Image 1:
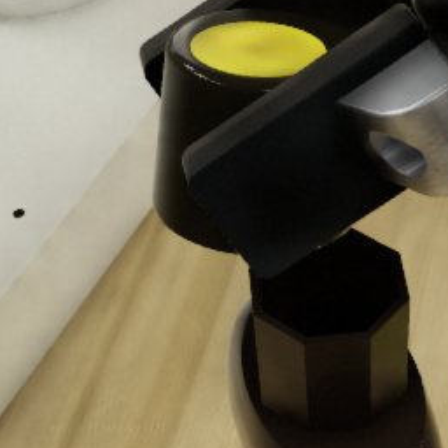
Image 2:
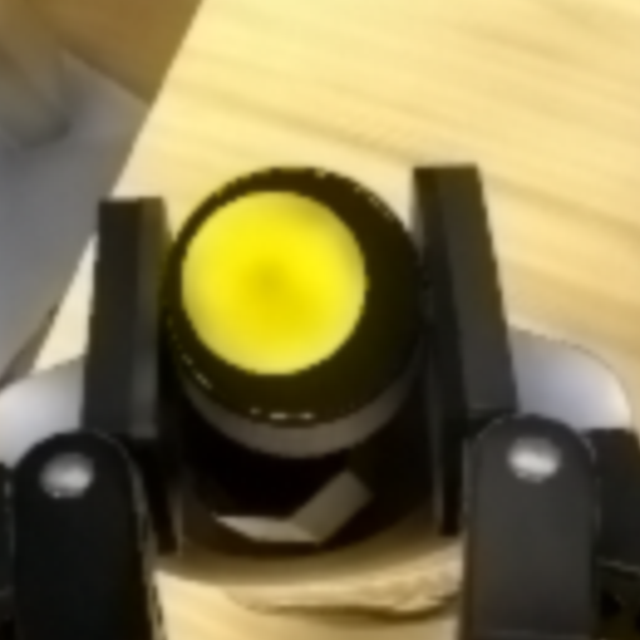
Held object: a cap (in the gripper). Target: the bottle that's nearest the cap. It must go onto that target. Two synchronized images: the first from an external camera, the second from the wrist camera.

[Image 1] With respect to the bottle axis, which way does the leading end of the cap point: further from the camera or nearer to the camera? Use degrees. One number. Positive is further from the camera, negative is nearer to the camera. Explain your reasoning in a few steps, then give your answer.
Leading end at [255, 202]
20 mm back along its center line: [262, 83]
If it were straight, that would be at [245, 99]
The difference has a component of 18.3 px further from the camera
At about 4.25 px/mm, that's 18.3 / 4.25 = 4.3 mm
Its back end leans asin(4.3 / 20) = 12° that way, so its leading end points nearer to the camera
Answer: -12

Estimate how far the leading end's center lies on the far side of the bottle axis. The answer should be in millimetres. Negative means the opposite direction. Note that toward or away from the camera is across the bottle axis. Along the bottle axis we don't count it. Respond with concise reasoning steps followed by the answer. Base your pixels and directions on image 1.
Image 1: leading end at [255, 202], bottle at [328, 283]
Image 2: leading end at [297, 327], bottle at [258, 427]
Let g be the gap along the axis, d the offset away from image 1's camera, and s the offset to the right in image 1
s ≈ -10.7 mm
In image 1 it looks 12.9 mm out along the axis: 0.69 g + 0.72 d + 0.03 s = 12.9
In image 2 it looks 4.3 mm out along the axis: 0.32 g - 0.79 d - 0.53 s = 4.3
Solving: g = 12.2 mm, d = 6.7 mm
Answer: 6.7

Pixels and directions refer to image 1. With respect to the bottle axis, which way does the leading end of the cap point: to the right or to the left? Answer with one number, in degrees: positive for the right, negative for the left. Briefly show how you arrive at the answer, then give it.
Leading end at [255, 202]
20 mm back along its center line: [262, 83]
If it were straight, that would be at [245, 99]
The difference has a component of 16.6 px to the right
At about 6.89 px/mm, that's 16.6 / 6.89 = 2.4 mm
Its back end leans asin(2.4 / 20) = 7° that way, so its leading end points to the left
Answer: -7

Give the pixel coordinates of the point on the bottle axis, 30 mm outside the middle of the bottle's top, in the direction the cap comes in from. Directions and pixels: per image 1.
[323, 135]

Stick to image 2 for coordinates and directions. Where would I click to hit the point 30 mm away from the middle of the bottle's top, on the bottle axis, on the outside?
[192, 370]

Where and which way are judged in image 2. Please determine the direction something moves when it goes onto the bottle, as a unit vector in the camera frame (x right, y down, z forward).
[0.31, 0.24, 0.92]

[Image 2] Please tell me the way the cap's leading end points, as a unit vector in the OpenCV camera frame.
[0.11, 0.10, 0.99]

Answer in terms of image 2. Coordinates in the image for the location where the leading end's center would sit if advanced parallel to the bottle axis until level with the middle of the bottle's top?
[317, 353]

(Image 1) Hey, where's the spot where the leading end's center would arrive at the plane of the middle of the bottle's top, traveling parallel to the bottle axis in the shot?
[259, 257]

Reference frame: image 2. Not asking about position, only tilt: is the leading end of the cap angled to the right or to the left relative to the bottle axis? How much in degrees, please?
Left, 11 deg

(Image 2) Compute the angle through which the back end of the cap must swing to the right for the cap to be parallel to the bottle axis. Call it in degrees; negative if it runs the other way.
-11

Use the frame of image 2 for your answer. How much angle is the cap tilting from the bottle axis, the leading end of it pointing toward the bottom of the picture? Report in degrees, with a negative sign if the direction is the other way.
-9
